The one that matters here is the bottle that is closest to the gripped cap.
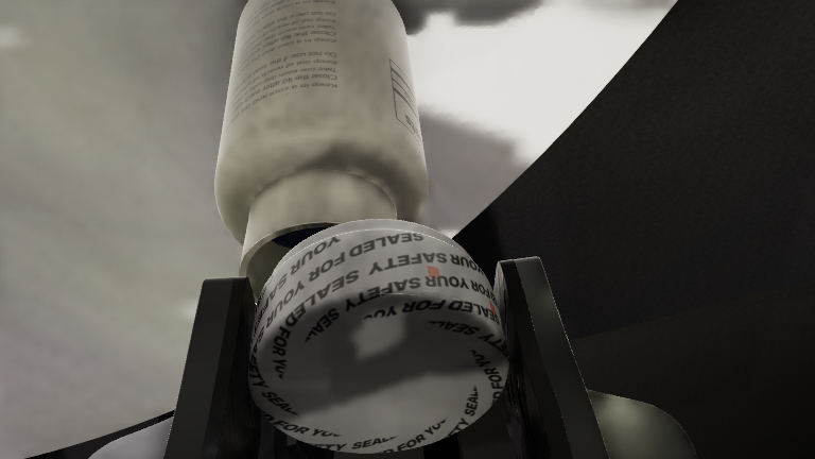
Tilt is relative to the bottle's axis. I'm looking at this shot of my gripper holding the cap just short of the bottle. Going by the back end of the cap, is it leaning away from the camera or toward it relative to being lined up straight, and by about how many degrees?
Toward the camera, 9°
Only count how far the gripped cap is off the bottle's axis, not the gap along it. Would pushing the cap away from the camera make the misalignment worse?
No
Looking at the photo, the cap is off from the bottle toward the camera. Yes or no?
Yes
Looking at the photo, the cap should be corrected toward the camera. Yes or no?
No
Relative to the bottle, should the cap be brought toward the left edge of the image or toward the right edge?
It should be brought toward the left edge.
